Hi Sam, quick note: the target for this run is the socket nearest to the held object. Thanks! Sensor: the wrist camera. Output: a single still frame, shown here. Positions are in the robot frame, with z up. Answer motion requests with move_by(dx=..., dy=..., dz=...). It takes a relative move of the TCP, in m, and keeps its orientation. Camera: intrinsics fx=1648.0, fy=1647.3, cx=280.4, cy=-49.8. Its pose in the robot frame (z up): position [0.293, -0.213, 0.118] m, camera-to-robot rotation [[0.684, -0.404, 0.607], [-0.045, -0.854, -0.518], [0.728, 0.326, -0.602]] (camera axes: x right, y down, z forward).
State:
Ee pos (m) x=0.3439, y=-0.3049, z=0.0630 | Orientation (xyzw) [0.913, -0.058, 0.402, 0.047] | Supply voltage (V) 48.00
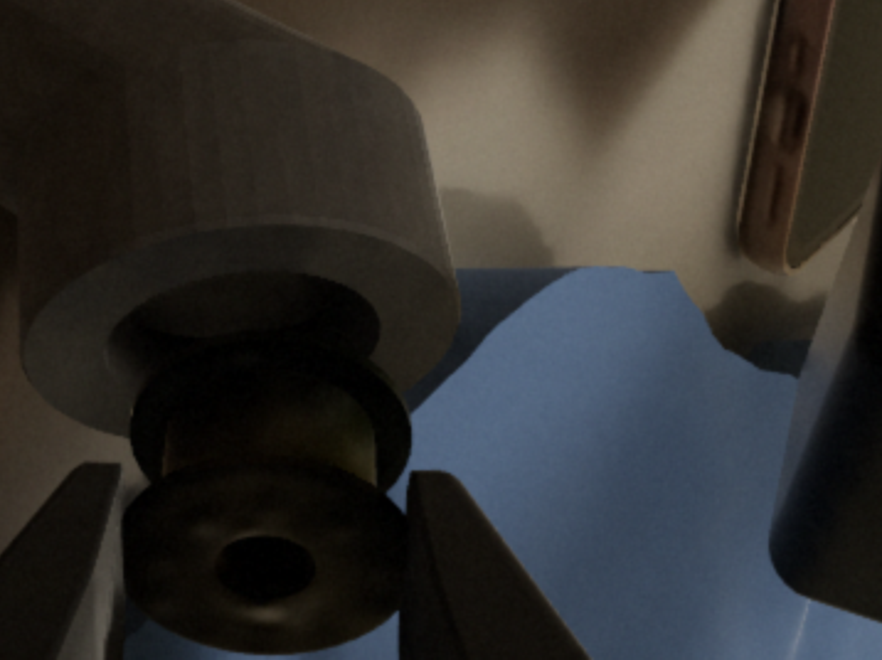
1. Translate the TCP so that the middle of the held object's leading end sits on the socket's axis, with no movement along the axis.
move_by(dx=0.0006, dy=-0.0073, dz=-0.0024)
